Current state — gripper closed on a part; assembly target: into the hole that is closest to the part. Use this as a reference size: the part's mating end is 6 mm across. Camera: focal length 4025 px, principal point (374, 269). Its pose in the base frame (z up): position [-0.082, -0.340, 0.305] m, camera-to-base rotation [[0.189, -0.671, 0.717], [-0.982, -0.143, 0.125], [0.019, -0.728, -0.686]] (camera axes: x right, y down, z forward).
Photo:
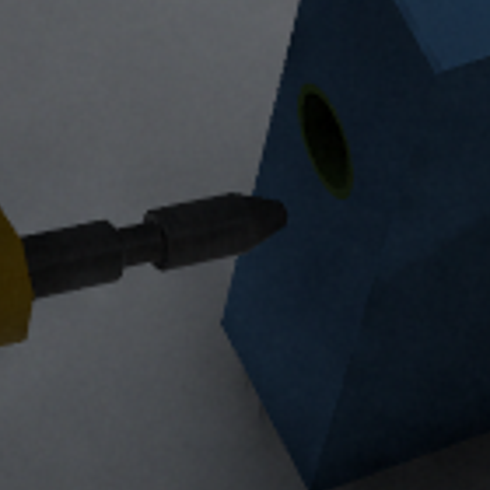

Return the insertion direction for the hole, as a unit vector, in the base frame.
[0.62, -0.78, 0.00]
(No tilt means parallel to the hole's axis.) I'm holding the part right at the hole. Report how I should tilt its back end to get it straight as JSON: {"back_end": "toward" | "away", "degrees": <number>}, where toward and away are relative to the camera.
{"back_end": "away", "degrees": 7}
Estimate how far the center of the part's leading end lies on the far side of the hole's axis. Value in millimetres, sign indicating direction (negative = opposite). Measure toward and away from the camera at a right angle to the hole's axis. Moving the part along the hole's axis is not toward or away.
-6.2
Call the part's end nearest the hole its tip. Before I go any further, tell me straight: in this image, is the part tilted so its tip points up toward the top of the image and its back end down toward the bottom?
No
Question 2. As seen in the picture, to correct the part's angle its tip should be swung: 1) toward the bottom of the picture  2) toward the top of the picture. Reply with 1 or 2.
2
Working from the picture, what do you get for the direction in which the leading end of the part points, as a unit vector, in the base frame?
[0.62, -0.77, -0.15]
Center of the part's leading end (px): (283, 213)
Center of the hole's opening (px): (325, 141)
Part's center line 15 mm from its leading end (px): (142, 243)
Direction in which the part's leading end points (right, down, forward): [0.87, -0.19, 0.45]
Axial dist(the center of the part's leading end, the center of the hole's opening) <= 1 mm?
No
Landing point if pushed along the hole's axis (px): (363, 186)
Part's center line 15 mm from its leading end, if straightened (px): (141, 261)
